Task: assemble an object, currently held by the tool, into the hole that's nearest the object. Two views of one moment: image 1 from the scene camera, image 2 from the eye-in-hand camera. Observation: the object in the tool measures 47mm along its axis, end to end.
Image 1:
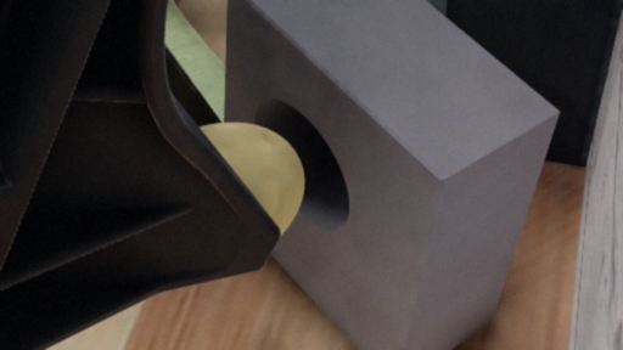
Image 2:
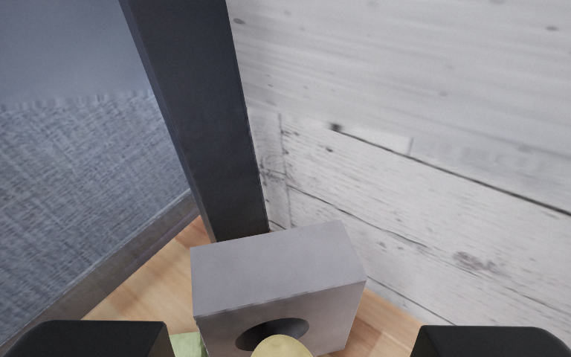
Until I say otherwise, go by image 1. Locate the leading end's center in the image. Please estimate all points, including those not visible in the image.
(292, 157)
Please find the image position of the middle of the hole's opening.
(300, 165)
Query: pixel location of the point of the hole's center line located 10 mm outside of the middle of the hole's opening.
(266, 183)
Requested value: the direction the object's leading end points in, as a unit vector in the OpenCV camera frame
[0.77, -0.40, 0.49]
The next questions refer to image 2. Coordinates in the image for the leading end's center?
(273, 337)
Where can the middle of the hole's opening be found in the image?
(272, 335)
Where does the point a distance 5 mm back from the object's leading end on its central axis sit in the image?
(275, 348)
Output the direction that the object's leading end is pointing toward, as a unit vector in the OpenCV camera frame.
[-0.24, -0.63, 0.74]
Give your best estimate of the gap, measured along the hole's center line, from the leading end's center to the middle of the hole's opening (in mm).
2.5 mm
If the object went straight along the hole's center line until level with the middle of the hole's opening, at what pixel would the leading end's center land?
(272, 332)
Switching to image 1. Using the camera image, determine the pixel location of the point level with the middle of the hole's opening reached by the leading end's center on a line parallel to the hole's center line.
(300, 153)
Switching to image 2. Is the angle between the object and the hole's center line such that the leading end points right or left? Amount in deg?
Left, 1°
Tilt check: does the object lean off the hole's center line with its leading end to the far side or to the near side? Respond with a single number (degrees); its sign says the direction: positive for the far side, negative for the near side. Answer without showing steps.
3
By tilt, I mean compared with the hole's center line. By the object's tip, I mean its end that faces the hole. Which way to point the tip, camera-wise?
Toward the camera.
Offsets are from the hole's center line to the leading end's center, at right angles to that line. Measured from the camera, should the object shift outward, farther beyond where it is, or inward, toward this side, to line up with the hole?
Outward
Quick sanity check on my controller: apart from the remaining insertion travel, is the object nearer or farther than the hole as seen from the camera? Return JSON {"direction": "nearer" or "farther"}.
{"direction": "nearer"}
